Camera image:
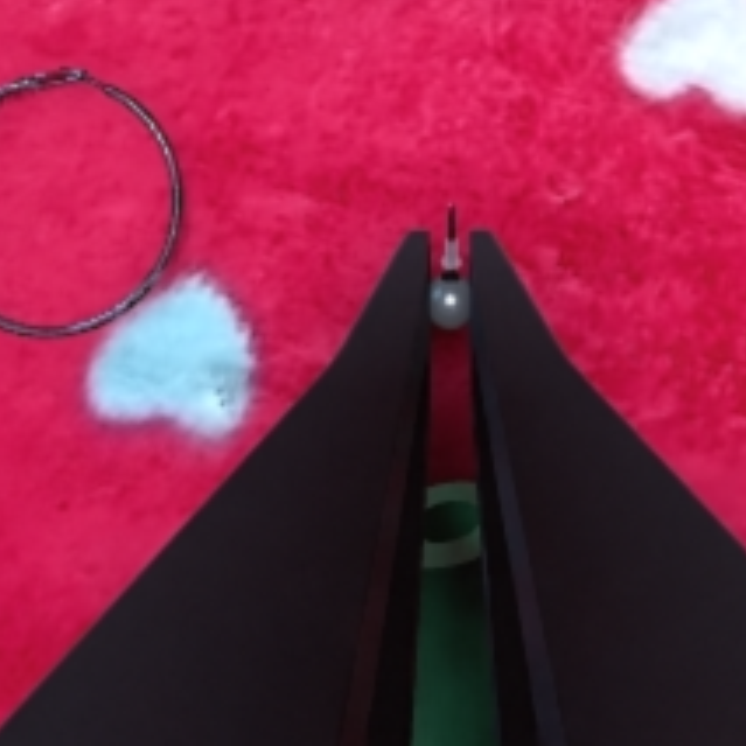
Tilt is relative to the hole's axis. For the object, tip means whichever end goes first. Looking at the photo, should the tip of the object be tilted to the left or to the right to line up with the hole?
To the right.
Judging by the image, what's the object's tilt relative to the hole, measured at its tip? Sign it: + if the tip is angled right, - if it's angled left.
-8.4°
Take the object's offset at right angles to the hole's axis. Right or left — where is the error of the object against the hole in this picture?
Right
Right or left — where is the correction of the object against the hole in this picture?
Left
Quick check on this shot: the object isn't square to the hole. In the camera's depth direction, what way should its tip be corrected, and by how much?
Toward the camera, 14.3°
